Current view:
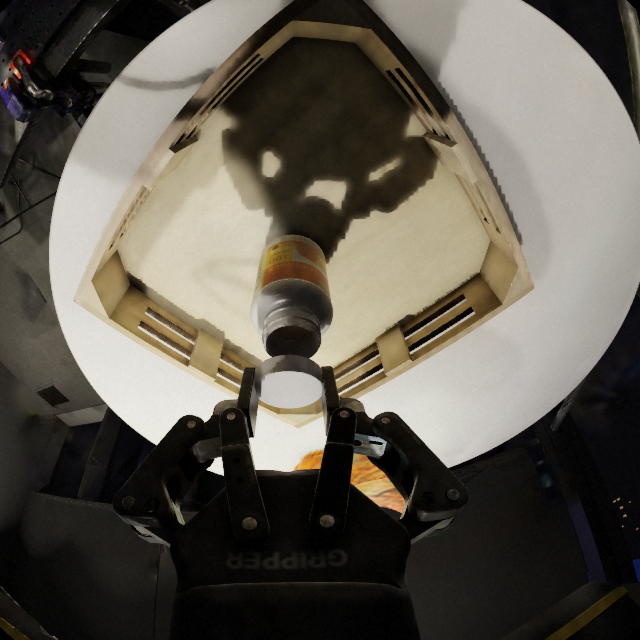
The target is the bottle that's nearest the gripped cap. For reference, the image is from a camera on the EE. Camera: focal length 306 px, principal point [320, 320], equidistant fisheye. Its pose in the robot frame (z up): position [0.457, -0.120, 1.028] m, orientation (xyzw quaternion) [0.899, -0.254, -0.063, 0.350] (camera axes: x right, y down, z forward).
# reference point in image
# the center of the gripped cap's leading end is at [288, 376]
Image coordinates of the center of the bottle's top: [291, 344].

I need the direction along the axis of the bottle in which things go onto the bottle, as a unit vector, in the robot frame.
[0.00, 0.00, -1.00]
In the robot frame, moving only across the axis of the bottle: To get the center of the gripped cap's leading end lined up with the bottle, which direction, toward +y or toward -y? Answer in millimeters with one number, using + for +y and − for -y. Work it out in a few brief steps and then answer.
Move to the right ≈ 1.6 mm, along [0.83, -0.56, 0.00]
Move away from the viewer ≈ -8.0 mm, along [-0.56, -0.83, 0.00]
y: 1.6 × -0.56 + -8.0 × -0.83 = 5.7 mm
Final answer: +5.7
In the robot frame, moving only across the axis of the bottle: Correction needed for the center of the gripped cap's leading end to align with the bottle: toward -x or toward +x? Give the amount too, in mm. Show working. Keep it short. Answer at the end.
Move to the right ≈ 1.6 mm, along [0.83, -0.56, 0.00]
Move away from the viewer ≈ -8.0 mm, along [-0.56, -0.83, 0.00]
x: 1.6 × 0.83 + -8.0 × -0.56 = 5.8 mm
Final answer: 5.8 mm +x
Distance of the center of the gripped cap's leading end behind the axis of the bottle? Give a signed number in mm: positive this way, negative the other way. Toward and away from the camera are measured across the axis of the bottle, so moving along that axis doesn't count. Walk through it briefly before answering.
Leading end at [288, 376], bottle at [291, 344]
Gap along the axis ≈ 18.4 mm
Pushed straight on, it lands at [288, 353]
Its miss has a component of 8.7 px away from the viewer
Scale that way ≈ 1.09 px/mm
Offset = 8.7 / 1.09 = 8.0 mm
Final answer: +8.0
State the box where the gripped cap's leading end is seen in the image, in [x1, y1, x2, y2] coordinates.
[254, 354, 322, 394]
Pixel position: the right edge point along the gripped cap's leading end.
[322, 375]
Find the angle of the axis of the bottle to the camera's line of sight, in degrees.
46
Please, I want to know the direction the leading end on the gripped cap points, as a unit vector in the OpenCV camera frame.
[-0.07, -0.70, 0.71]
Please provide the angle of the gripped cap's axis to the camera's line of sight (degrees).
55
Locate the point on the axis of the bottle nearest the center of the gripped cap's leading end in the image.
[291, 367]
